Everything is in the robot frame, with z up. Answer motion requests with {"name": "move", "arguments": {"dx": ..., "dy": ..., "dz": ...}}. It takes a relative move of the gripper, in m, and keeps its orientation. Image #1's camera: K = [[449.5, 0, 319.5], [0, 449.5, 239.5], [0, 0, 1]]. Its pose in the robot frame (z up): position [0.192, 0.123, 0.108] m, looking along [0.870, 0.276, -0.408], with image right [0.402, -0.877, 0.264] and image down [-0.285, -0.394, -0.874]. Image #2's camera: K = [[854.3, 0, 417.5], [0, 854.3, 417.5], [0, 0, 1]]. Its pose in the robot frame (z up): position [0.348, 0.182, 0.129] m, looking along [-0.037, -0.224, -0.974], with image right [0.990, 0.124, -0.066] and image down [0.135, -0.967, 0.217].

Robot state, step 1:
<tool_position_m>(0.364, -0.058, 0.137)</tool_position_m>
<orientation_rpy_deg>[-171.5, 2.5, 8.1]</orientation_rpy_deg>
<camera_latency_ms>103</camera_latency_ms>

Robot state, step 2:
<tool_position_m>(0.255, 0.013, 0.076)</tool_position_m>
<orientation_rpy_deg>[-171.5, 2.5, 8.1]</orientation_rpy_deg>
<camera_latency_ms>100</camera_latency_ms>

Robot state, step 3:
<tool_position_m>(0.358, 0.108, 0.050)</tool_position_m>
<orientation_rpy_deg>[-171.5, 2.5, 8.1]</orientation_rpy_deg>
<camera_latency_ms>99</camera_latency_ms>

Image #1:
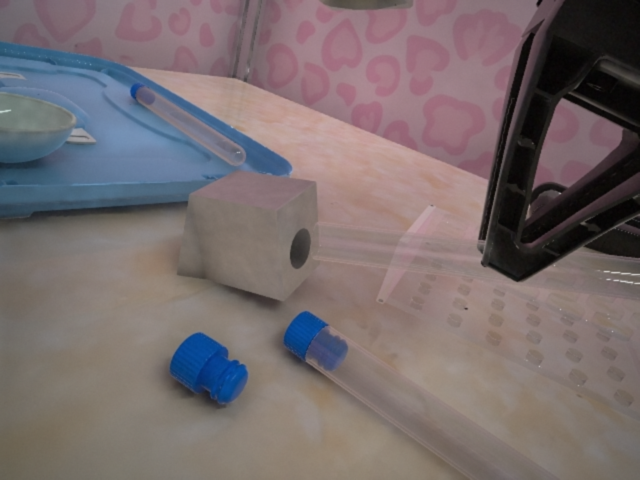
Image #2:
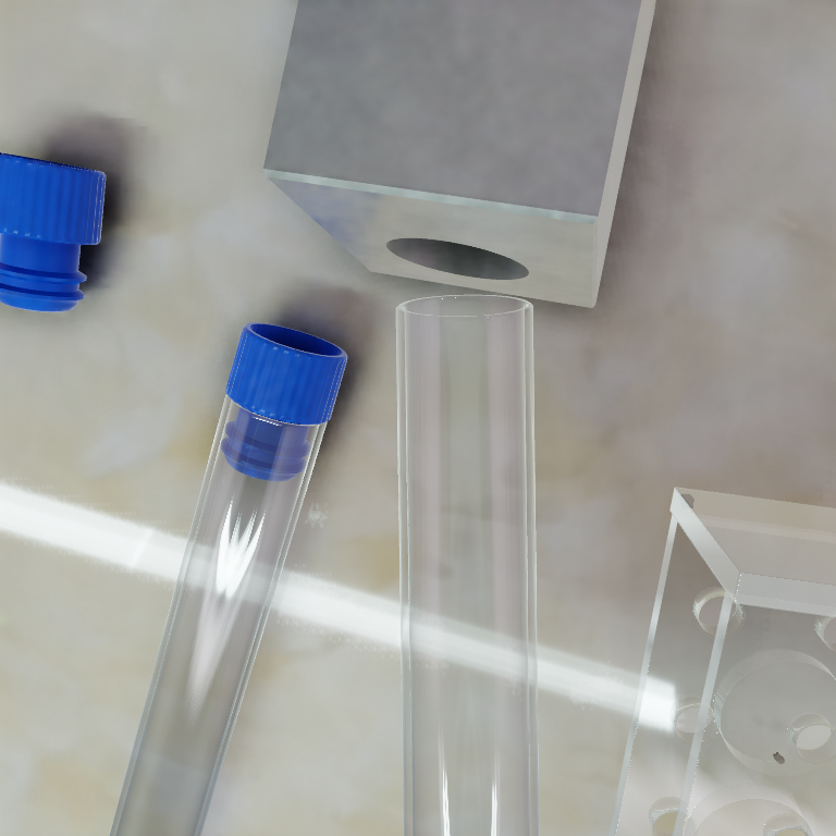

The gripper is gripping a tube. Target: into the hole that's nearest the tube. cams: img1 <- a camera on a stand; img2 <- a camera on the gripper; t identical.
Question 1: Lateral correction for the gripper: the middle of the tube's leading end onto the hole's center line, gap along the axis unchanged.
{"name": "move", "arguments": {"dx": -0.002, "dy": -0.001, "dz": -0.004}}
